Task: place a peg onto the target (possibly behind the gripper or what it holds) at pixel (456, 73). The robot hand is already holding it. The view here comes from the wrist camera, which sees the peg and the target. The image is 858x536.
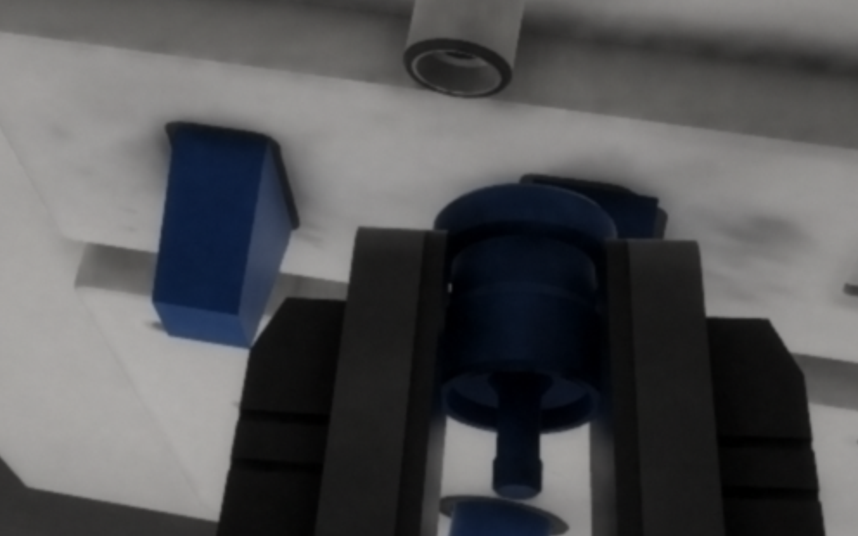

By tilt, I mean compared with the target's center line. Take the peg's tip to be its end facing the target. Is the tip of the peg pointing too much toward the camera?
No

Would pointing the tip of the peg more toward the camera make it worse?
No

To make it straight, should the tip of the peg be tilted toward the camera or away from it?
The tip should be tilted 7° toward the camera.

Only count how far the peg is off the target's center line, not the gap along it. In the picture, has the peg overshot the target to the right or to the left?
It has overshot to the right.

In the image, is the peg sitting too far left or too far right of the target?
Right

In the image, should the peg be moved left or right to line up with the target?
Left

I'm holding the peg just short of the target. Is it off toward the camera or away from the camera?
It's off away from the camera.

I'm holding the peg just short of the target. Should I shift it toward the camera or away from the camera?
I should shift it toward the camera.

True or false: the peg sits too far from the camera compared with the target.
True

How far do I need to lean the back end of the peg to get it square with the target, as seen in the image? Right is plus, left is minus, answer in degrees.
-7°

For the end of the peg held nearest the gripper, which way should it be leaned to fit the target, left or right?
left

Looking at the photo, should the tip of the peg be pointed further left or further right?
It should be pointed further right.
